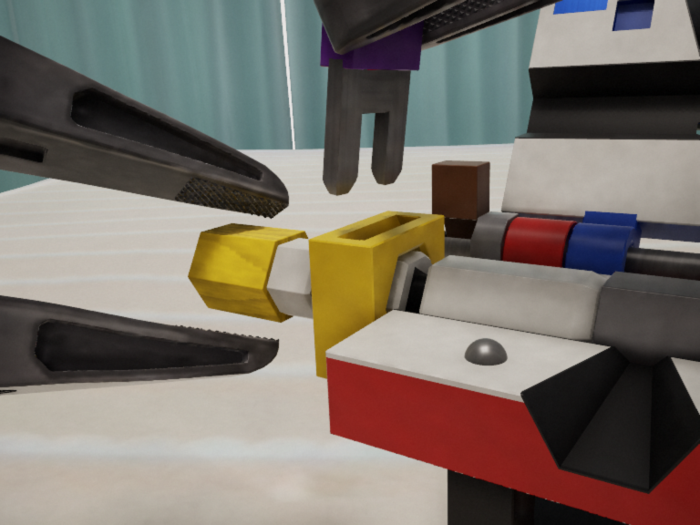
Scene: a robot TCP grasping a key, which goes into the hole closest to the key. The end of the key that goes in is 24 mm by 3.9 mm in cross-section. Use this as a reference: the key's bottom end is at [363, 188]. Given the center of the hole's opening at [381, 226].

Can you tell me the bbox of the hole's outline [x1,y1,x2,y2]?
[336, 214, 421, 240]
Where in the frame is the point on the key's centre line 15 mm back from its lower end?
[368, 117]
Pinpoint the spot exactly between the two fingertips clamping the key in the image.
[364, 29]
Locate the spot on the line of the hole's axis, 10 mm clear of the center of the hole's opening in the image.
[380, 179]
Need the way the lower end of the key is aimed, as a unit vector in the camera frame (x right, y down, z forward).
[-0.06, 0.95, 0.31]
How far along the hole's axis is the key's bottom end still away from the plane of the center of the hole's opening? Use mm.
8 mm
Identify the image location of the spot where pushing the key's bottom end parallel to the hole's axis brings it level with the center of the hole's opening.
[364, 224]
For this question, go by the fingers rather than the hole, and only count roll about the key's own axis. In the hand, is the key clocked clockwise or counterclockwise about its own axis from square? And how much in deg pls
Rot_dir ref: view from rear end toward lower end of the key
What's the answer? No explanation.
6° clockwise
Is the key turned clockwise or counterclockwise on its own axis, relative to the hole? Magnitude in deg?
4° clockwise
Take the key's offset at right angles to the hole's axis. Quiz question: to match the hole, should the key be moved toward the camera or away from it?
Toward it
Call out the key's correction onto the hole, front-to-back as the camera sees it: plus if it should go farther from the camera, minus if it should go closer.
-2 mm
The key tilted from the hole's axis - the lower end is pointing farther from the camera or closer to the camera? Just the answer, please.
farther
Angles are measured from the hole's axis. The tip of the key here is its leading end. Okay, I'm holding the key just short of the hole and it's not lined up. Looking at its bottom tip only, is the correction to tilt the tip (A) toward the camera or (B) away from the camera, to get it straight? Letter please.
A
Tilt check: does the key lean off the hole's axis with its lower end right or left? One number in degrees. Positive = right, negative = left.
-6
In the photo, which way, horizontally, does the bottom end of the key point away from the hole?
Left
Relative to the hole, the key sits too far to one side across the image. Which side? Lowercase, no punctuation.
left
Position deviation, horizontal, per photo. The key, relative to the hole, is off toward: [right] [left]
Left
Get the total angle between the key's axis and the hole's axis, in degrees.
7
